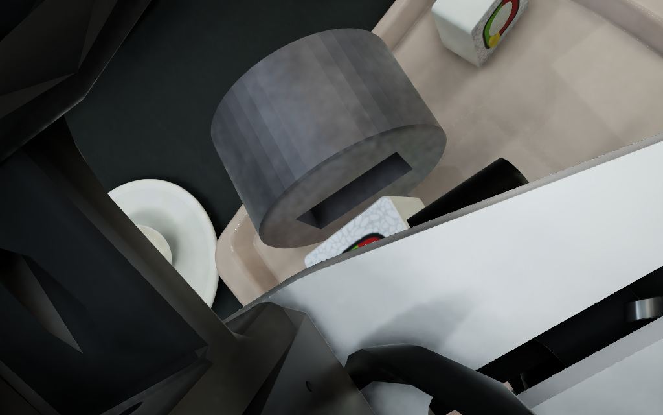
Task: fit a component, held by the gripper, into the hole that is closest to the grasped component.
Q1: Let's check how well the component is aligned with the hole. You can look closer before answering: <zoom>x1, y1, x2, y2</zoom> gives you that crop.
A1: <zoom>220, 30, 500, 310</zoom>
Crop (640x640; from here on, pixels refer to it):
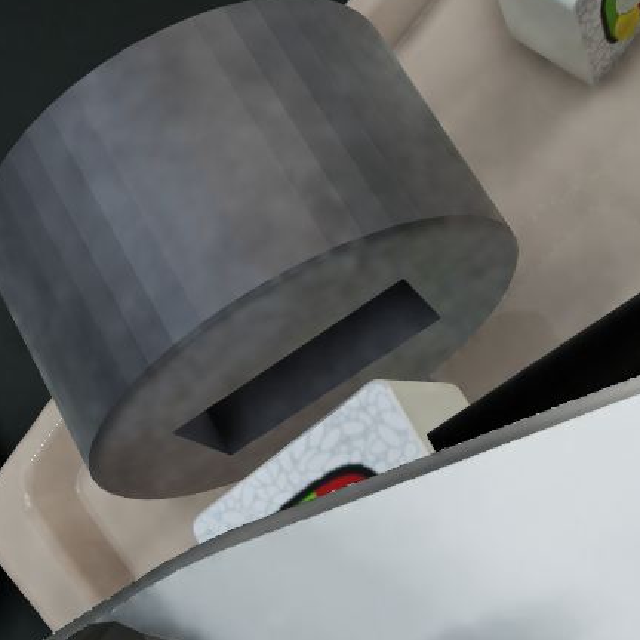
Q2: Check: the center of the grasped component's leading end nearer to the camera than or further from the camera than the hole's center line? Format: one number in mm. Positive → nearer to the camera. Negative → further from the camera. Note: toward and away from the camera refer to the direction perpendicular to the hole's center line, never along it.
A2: 0
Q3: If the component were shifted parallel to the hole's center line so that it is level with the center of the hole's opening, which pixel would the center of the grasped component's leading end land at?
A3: (284, 388)
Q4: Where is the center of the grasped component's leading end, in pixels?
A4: (318, 449)
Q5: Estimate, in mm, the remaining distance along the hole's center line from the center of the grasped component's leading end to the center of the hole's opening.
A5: 10 mm
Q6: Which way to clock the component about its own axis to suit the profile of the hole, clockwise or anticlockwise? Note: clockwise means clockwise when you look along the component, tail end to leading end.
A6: clockwise
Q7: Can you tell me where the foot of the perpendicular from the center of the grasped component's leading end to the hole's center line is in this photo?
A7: (345, 433)
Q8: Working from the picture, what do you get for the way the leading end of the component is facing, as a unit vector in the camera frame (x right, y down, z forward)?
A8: [-0.46, -0.83, 0.32]
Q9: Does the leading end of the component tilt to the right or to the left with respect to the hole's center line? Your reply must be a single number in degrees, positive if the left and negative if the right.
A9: 0
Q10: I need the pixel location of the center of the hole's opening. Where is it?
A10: (310, 373)
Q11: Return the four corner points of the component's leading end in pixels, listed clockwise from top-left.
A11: (186, 522), (377, 371), (450, 376), (270, 513)
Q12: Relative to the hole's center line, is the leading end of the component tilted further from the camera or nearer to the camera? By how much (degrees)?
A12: 1° nearer
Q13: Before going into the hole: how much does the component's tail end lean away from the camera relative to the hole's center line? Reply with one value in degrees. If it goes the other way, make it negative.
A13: 1
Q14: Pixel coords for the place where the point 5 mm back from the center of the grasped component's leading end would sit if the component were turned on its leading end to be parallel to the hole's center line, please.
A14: (335, 479)
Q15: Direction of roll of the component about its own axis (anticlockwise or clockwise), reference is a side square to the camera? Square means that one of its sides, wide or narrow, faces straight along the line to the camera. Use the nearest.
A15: anticlockwise
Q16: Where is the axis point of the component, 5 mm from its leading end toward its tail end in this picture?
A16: (335, 479)
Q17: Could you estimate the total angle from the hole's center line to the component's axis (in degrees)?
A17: 1
